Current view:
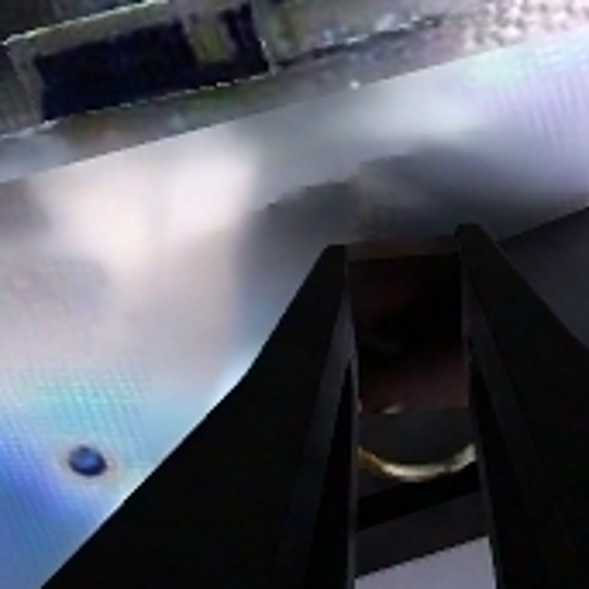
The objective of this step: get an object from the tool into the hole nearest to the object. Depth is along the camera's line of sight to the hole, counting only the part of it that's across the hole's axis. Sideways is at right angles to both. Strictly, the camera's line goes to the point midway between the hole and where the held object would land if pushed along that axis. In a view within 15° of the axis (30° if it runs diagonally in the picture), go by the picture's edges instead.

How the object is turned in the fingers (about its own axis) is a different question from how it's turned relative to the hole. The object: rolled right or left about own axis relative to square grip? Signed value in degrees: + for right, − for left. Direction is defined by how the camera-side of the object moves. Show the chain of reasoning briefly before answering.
Across its leading end, its midline runs from [385, 481] to [455, 475]
Square in the fingers, that would run from [385, 481] to [455, 476]
So it's rolled about 1° right
Answer: 1

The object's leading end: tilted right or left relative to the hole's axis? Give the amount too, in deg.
left, 16°

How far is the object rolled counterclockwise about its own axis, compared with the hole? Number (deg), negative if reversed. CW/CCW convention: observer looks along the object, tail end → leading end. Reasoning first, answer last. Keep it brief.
Across its leading end, its midline runs from [385, 481] to [455, 475]
Matched to the hole, that would run from [385, 480] to [455, 476]
So it's rolled about 1° counterclockwise
Answer: 1

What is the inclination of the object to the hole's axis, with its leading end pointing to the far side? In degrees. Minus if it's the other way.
15
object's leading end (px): [420, 478]
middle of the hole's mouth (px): [428, 490]
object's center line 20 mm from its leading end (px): [413, 389]
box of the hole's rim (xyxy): [351, 452, 507, 529]
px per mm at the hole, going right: 6.5
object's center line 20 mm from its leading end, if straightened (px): [365, 386]
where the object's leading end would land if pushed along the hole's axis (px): [428, 491]
